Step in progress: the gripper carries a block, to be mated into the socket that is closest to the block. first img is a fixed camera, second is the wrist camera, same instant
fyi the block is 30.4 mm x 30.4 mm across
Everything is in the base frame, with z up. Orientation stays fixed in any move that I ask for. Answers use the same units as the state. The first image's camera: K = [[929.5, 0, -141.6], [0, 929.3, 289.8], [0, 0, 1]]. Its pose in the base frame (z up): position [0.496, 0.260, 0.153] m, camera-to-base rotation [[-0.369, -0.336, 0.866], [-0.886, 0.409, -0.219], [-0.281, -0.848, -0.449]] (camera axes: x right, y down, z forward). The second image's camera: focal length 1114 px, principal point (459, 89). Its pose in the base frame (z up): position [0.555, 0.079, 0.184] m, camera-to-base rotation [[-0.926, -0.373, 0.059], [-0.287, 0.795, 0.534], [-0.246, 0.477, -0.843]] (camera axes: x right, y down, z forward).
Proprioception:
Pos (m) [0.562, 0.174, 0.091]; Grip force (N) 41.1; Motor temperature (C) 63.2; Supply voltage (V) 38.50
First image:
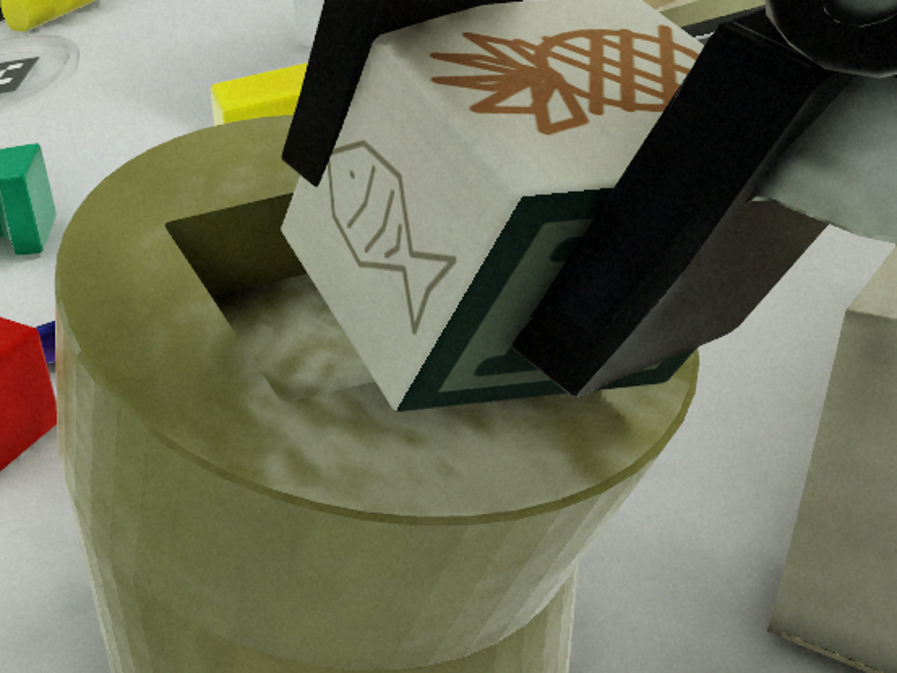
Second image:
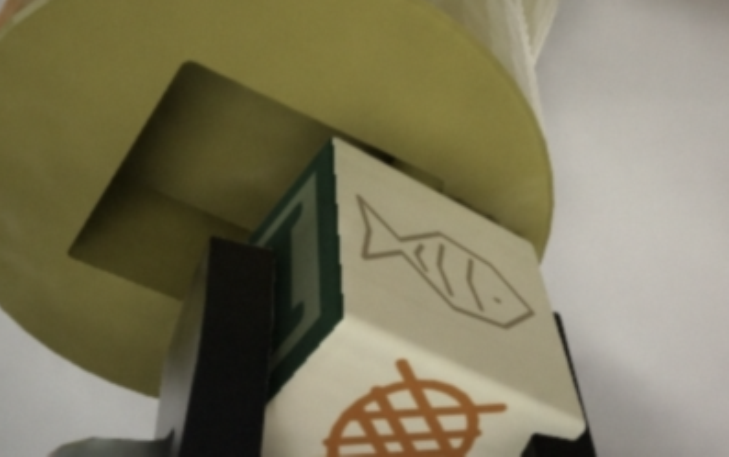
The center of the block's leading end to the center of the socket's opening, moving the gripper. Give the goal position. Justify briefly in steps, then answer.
Now at [0.562, 0.174, 0.091]
Move by [0.016, 0.001, -0.002]
x: 0.562 + 0.016 = 0.578
y: 0.174 + 0.001 = 0.175
z: 0.091 - 0.002 = 0.089
Answer: [0.578, 0.175, 0.089]
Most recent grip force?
41.1 N
